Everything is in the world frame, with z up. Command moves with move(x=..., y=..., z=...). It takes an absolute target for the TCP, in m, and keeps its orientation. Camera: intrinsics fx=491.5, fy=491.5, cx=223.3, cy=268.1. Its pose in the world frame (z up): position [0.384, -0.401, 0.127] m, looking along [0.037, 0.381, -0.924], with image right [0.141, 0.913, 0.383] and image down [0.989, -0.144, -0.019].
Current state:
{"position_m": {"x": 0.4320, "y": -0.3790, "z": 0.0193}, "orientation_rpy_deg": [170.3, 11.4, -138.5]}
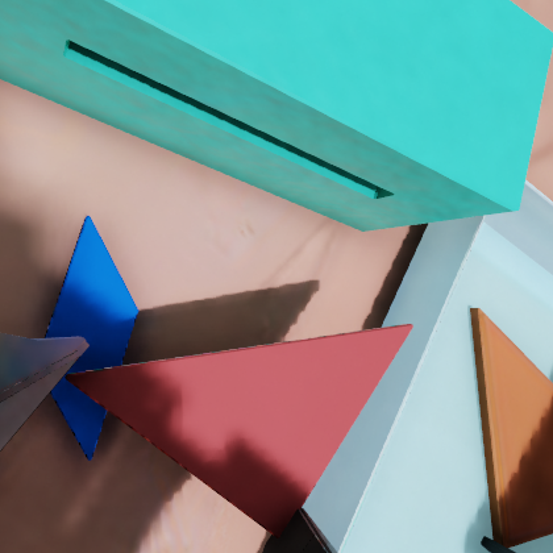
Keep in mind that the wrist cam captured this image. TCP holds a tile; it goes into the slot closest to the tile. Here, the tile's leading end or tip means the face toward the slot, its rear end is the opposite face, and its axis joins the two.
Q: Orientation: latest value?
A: [170.3, 11.4, -138.5]
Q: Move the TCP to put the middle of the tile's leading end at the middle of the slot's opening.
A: move(x=0.3806, y=-0.3710, z=0.0160)
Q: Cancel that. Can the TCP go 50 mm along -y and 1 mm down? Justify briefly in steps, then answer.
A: Now at {"x": 0.4320, "y": -0.3790, "z": 0.0193}
Move by {"x": 0.0000, "y": -0.0500, "z": -0.0010}
x: 0.4320 + 0.0000 = 0.4320
y: -0.3790 - 0.0500 = -0.4290
z: 0.0193 - 0.0010 = 0.0183
Answer: move(x=0.4320, y=-0.4290, z=0.0183)
